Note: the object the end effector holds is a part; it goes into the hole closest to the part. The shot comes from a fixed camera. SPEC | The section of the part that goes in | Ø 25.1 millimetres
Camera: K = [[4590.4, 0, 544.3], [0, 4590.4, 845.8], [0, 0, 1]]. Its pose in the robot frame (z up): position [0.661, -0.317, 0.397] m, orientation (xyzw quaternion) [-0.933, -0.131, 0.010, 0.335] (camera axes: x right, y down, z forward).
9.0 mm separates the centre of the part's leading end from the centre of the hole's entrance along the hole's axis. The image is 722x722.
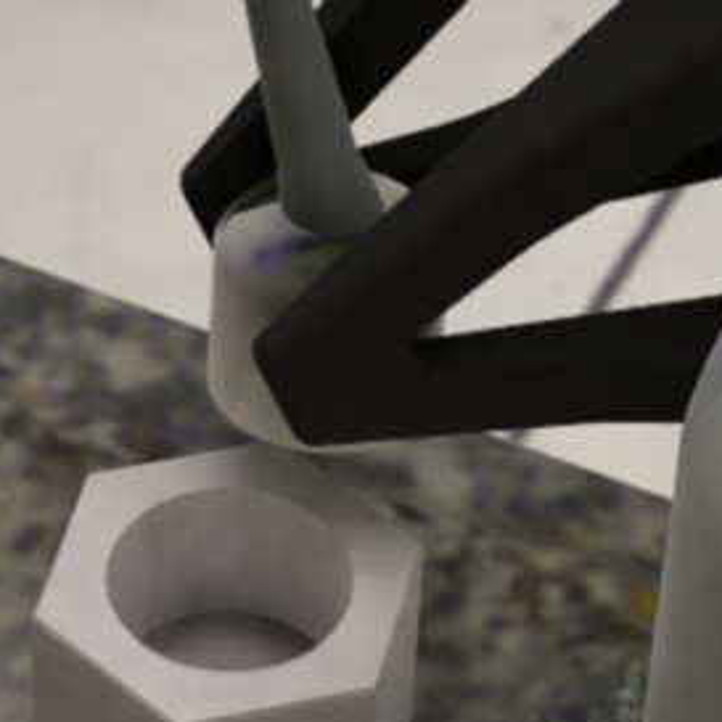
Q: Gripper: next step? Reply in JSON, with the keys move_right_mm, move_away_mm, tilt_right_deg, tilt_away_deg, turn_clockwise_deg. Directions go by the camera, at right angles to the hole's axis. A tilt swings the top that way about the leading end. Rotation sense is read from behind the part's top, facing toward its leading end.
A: {"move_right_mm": -9.3, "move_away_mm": -20.8, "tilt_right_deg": -1, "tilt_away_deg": -9, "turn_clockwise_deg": 0}

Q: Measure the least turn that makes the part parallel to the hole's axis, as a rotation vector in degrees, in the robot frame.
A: [9, 1, 0]

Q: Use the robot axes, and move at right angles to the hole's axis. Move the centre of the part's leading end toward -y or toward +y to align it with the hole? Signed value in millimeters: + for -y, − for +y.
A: 22.5

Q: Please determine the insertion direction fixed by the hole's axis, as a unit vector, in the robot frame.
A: [0.00, 0.00, -1.00]

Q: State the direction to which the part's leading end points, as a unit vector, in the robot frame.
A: [0.02, -0.16, -0.99]
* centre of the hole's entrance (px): [229, 578]
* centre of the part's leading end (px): [323, 382]
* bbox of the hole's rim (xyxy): [105, 488, 353, 671]
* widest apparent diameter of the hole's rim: 248 px
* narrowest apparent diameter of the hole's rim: 183 px
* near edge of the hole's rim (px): [225, 672]
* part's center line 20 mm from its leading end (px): [334, 229]
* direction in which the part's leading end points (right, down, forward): [-0.09, 0.74, 0.66]
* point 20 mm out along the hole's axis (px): [232, 448]
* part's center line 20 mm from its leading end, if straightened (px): [329, 248]
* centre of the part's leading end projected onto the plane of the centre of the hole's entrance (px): [320, 440]
